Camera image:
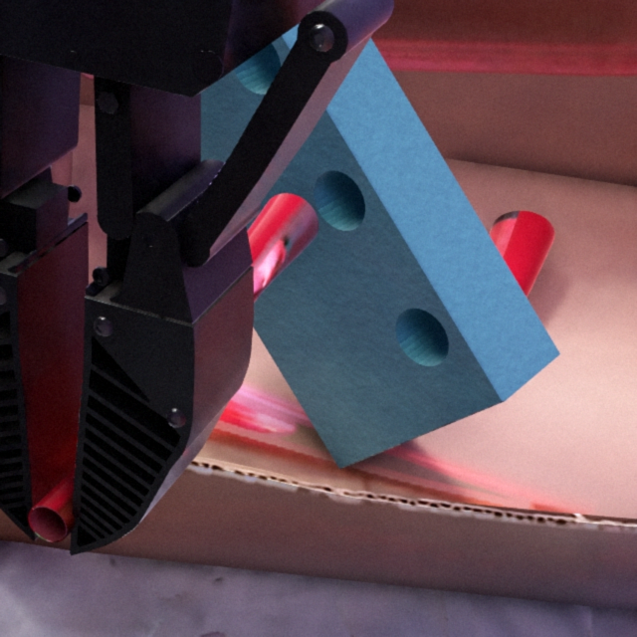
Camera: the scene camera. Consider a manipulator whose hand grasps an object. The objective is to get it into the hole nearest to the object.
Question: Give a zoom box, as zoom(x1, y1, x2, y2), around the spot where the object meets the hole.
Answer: zoom(190, 100, 430, 340)
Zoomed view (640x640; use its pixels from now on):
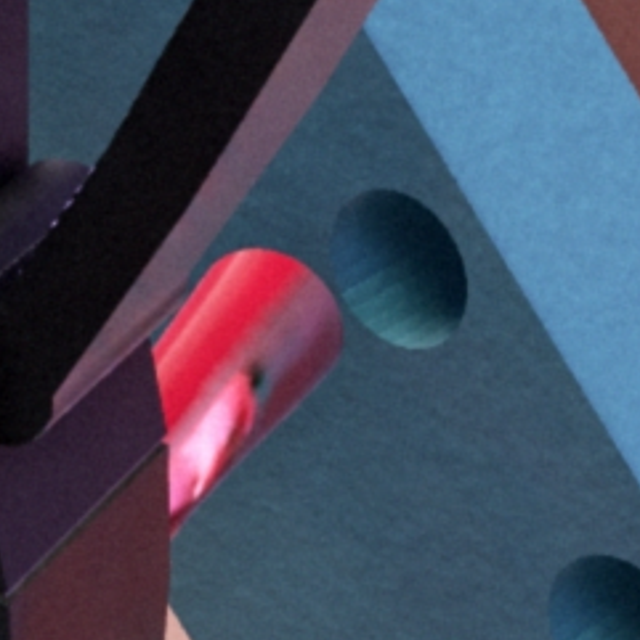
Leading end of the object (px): (271, 319)
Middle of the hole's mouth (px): (397, 269)
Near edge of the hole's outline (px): (453, 237)
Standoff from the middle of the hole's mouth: 20 mm
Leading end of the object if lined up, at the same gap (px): (278, 338)
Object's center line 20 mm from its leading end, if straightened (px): (145, 391)
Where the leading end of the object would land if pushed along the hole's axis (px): (390, 250)

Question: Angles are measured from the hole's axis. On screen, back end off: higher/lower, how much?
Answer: Lower, 13°

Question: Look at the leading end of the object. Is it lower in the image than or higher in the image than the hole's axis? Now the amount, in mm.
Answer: Higher, 2 mm

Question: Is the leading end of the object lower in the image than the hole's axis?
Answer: No

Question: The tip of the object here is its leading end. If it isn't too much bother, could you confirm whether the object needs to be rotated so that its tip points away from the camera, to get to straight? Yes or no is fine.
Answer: No

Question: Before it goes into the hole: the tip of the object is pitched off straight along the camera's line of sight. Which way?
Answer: Away from the lens
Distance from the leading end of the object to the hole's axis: 2 mm
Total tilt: 18 degrees
